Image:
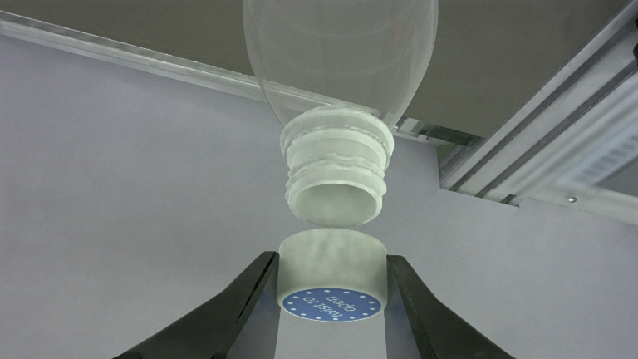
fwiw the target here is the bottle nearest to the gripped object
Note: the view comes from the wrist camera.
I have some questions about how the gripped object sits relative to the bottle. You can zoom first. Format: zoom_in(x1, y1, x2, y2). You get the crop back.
zoom_in(260, 169, 450, 359)
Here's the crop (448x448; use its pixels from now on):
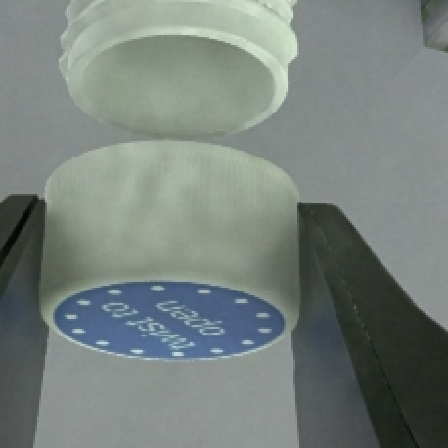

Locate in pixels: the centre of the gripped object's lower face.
[171, 197]

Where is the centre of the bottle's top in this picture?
[176, 89]

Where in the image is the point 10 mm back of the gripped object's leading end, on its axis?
[169, 277]

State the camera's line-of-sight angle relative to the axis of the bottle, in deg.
60

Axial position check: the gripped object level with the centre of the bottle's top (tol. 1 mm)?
No

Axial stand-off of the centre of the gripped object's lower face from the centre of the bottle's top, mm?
6 mm

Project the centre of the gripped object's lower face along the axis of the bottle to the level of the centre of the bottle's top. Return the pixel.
[173, 151]

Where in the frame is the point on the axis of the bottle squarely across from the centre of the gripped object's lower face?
[175, 138]

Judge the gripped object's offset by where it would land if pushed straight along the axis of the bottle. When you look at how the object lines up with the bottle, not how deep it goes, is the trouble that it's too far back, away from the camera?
Yes

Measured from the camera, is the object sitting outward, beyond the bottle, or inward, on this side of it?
Outward
